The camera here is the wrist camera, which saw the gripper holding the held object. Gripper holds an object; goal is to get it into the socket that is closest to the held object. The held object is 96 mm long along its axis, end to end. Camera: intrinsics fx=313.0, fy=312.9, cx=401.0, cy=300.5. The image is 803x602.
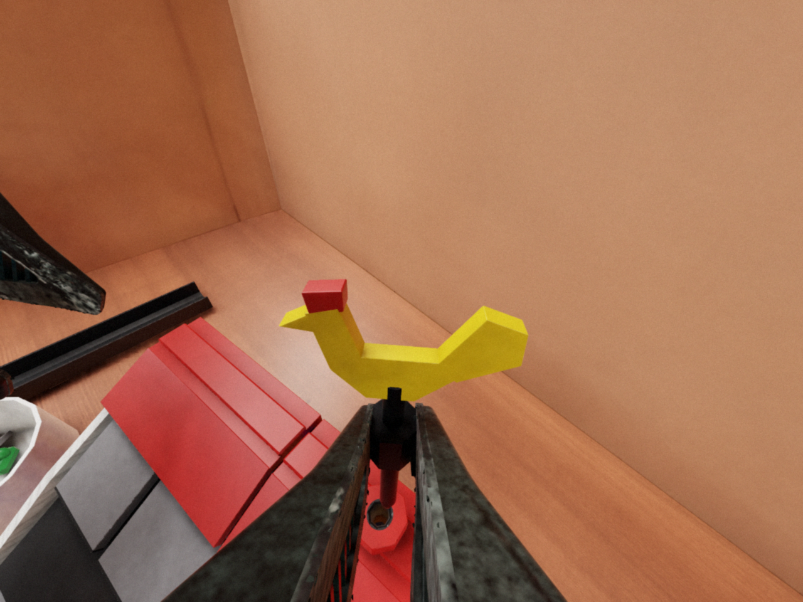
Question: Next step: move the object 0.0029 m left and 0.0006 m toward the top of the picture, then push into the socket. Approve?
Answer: Not yet. Swing the object's back end 9.5° toward the bottom of the picture, pivoting on its bottom. Then make that move, and guide it straight in.

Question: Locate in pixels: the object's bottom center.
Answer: (387, 505)

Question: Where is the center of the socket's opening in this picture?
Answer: (379, 514)

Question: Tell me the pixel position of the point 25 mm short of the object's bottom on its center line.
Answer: (389, 471)

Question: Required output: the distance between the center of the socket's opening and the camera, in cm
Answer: 15.6 cm

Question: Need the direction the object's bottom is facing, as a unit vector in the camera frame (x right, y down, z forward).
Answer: [-0.05, 0.81, 0.58]

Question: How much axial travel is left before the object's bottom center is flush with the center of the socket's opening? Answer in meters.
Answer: Hard to tell from nearly end-on: roughly 0.0120 to 0.0290 m. A side view would help.

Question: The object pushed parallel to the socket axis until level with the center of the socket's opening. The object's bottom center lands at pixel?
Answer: (386, 515)

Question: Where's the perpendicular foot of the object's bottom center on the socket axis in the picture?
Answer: (379, 503)
